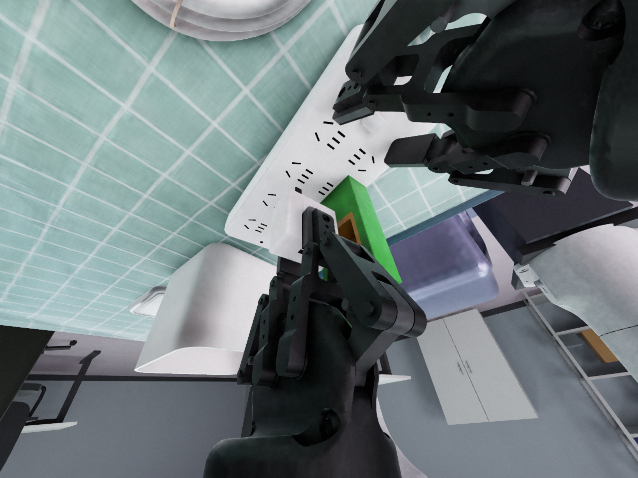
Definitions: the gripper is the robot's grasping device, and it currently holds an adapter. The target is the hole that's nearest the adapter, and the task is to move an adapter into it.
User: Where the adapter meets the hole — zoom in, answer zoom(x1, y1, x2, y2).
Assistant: zoom(240, 170, 400, 330)
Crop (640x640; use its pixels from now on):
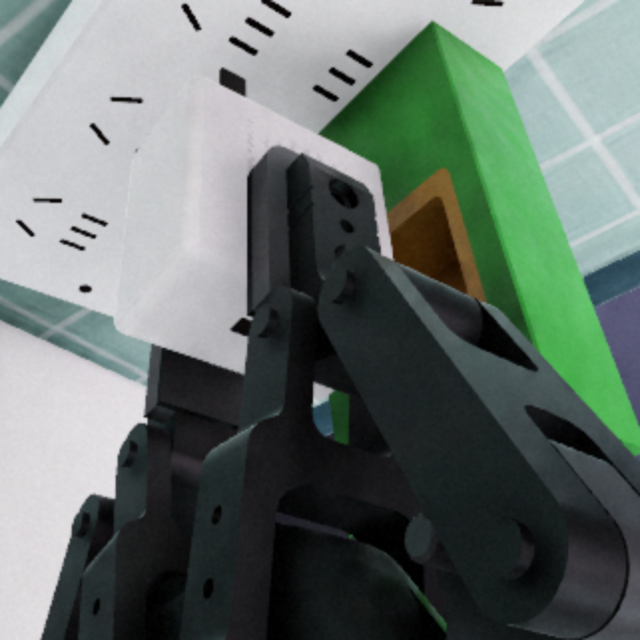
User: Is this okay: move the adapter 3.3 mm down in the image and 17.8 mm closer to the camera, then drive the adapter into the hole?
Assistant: Not yet. Swing the adapter's rear end 5 deg closer to the camera, pivoting on its leading end. Then make that move, and slide it straight in.
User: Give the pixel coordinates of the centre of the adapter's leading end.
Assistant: (354, 280)
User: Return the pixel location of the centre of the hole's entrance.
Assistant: (412, 322)
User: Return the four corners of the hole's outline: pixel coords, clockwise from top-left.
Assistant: (348, 268), (440, 191), (495, 393), (382, 463)
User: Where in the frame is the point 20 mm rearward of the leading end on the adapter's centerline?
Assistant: (275, 246)
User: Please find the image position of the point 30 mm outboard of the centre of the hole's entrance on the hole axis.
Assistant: (293, 272)
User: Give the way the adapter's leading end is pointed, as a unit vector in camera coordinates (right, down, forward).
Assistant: [0.81, 0.34, 0.47]
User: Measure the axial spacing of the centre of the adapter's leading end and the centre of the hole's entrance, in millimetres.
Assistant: 4.4
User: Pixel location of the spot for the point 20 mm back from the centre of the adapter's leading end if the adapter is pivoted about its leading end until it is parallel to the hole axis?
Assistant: (279, 248)
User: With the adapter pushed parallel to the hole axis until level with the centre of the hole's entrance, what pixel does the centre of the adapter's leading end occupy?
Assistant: (369, 286)
